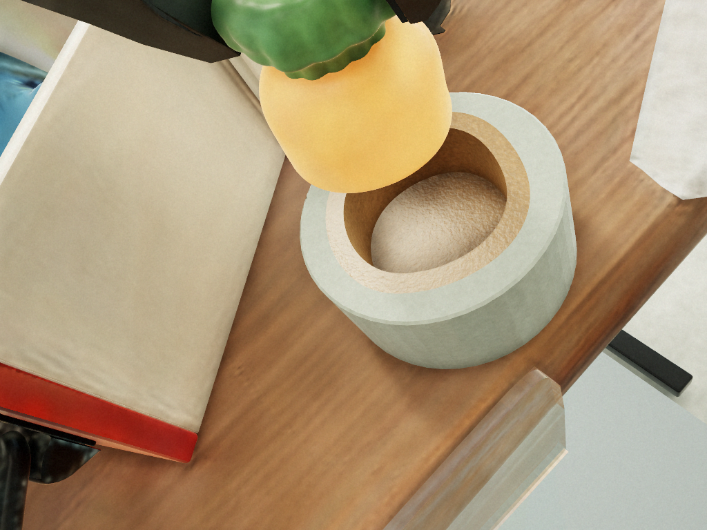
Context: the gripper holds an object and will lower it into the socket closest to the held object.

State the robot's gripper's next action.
Tilt the object's rear end 3° to the left and 8° further from the camera, pivoting on its leading end. Move the object 2.5 mm to the right and 7.5 mm nearer to the camera. Then guide it straight in.
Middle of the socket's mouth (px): x=420, y=196
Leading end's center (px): x=366, y=118
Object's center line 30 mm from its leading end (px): x=319, y=13
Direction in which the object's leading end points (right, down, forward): [0.29, 0.38, 0.88]
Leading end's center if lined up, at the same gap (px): x=388, y=133
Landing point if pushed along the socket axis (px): x=401, y=181
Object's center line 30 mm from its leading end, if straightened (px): x=304, y=5
